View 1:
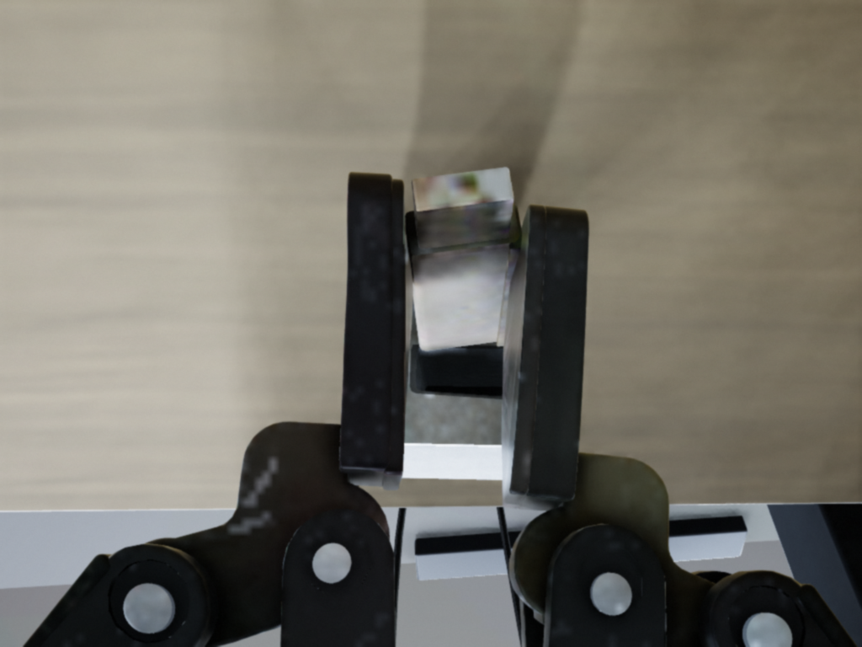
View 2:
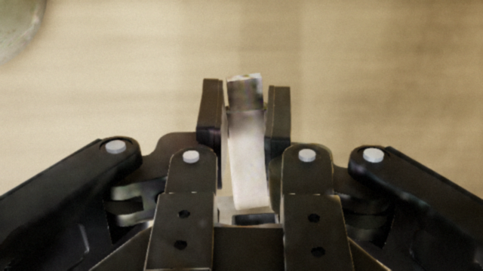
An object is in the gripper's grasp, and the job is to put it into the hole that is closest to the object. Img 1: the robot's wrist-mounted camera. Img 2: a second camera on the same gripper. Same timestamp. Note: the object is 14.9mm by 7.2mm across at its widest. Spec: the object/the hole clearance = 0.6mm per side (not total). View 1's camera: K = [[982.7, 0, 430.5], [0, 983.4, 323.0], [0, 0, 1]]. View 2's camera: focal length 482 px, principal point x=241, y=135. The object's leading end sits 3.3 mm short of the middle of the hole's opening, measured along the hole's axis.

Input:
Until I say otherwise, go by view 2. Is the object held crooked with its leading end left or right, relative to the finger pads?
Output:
right
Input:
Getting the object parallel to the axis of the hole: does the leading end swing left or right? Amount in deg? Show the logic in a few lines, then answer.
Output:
Leading end at x=253, y=204
50 mm back along its center line: x=245, y=86
If it were straight, that would be at x=241, y=88
The difference has a component of 3.7 px right
At about 2.98 px/mm, that's 3.7 / 2.98 = 1.2 mm
Its back end leans asin(1.2 / 50) = 1° that way, so its leading end points left
=> 1° right
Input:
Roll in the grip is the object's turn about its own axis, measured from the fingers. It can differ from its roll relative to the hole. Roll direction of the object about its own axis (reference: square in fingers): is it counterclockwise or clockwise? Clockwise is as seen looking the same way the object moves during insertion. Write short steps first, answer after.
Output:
Across its leading end, its midline runs from x=234, y=207 to x=272, y=202
Square in the fingers, that would run from x=234, y=205 to x=273, y=203
So it's rolled about 9° counterclockwise
=> counterclockwise
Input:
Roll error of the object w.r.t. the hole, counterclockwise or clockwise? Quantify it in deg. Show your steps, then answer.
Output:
Across its leading end, its midline runs from x=234, y=207 to x=272, y=202
Matched to the hole, that would run from x=234, y=205 to x=273, y=203
So it's rolled about 9° counterclockwise
=> 9° counterclockwise
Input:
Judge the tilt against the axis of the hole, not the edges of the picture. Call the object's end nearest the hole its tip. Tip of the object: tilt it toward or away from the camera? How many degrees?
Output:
Away, 2°
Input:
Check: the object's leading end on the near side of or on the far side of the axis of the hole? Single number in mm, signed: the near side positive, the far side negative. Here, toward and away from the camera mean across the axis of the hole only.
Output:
-6.2
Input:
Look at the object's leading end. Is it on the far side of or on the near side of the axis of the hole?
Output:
far side
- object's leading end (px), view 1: x=461, y=331
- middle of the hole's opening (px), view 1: x=463, y=371
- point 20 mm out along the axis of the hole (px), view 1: x=460, y=339
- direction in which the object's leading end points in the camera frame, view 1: [0.02, 0.32, 0.95]
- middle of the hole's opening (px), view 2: x=255, y=221
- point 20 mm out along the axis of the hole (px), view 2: x=250, y=179
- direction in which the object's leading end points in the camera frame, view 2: [0.07, 0.87, 0.49]
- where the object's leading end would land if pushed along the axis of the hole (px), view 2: x=254, y=211
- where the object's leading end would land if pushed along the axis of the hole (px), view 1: x=461, y=336
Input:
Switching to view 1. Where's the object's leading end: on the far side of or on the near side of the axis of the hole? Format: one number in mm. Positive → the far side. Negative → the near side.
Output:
+6.2
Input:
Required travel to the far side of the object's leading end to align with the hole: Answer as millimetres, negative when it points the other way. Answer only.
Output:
-6.2
